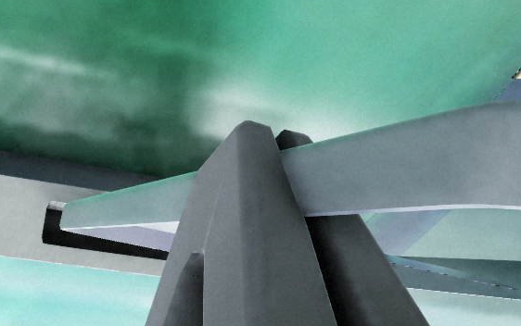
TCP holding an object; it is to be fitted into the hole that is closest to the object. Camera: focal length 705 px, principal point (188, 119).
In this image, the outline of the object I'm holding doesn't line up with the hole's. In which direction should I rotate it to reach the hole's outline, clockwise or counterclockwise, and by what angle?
Counterclockwise, 3.0°.

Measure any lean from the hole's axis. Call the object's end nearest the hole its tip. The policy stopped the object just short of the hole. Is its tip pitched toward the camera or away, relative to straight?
Its tip is pitched toward the camera.

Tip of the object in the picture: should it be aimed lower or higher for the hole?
lower
